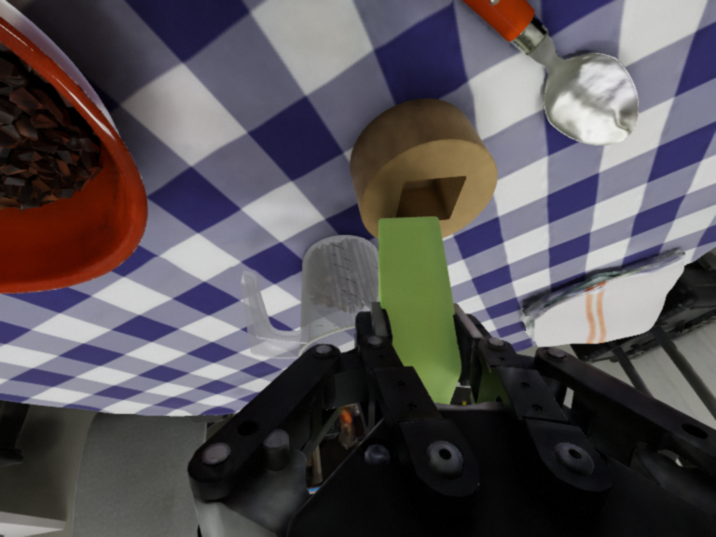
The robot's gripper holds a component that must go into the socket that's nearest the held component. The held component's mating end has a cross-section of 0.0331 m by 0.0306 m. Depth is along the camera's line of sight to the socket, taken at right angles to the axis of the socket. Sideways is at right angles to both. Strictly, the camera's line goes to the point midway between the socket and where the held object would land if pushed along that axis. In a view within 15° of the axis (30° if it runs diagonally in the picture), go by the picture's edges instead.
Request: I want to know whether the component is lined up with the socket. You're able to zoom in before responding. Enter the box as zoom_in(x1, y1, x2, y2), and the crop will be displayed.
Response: zoom_in(250, 140, 570, 460)
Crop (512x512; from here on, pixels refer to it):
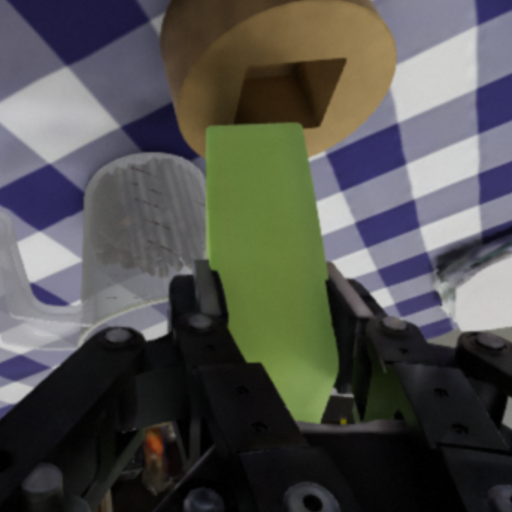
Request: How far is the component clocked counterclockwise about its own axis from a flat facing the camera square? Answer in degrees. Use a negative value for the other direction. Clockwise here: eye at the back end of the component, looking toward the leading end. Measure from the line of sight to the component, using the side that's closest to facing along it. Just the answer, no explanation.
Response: -7
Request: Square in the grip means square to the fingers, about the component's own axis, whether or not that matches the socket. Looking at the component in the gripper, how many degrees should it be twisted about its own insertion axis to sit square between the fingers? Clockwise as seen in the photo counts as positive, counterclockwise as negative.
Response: 5°
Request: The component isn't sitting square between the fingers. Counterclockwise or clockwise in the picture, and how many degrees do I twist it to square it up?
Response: Clockwise, 5°
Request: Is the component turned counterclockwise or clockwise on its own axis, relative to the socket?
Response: Counterclockwise
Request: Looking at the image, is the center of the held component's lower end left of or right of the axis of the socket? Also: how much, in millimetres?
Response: 18.3 mm left
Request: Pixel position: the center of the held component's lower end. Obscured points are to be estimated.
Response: (250, 149)
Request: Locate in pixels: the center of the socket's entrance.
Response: (286, 98)
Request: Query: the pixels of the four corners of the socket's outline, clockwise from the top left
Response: (245, 65), (347, 57), (321, 127), (231, 136)
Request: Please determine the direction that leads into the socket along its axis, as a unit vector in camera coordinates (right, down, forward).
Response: [-0.17, -0.80, 0.57]
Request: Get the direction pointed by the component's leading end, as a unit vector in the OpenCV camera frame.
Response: [0.00, -0.83, 0.56]
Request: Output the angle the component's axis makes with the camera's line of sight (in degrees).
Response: 51
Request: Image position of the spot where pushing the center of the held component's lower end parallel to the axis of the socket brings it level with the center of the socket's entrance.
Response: (237, 111)
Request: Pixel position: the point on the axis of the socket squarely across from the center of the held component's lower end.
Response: (302, 136)
